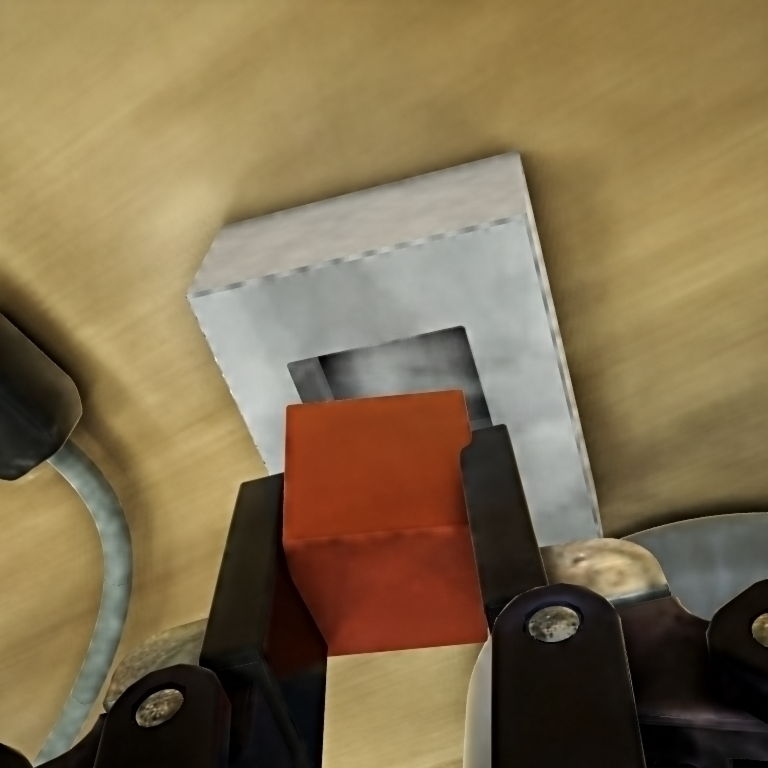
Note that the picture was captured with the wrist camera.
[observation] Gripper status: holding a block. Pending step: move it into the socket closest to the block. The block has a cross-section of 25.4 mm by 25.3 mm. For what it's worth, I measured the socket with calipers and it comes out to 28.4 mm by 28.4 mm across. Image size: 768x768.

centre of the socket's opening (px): (398, 418)
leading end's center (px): (380, 458)
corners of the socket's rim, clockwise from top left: (285, 363), (463, 324), (505, 469), (342, 498)
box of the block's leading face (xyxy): [285, 387, 464, 521]
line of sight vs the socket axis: 37 deg
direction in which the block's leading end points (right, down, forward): [-0.06, -0.65, 0.76]
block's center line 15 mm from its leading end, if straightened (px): (371, 526)
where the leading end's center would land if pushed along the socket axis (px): (385, 418)
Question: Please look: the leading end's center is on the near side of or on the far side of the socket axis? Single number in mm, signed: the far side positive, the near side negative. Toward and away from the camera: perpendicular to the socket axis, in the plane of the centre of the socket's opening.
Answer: 0
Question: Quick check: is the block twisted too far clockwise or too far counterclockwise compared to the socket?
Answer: clockwise
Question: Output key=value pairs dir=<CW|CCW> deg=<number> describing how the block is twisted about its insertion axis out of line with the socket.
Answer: dir=CW deg=13
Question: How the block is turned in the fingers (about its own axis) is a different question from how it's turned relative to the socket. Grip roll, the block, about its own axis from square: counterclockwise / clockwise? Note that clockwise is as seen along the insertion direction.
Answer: clockwise
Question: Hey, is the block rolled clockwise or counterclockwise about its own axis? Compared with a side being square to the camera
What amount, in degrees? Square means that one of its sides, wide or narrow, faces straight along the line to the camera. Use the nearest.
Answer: counterclockwise, 1 deg
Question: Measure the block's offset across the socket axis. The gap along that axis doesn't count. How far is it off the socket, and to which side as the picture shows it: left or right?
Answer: 2 mm to the left
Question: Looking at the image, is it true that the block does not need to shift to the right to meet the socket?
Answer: No
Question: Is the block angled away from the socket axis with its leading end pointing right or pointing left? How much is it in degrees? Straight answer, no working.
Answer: left, 9 deg
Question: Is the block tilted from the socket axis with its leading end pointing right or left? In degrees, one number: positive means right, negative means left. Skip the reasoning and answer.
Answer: -9
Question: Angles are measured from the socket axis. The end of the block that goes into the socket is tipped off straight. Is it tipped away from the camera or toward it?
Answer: toward
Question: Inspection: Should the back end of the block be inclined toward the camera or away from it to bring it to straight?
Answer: The back end should be inclined 6° toward the camera.
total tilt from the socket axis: 10 deg
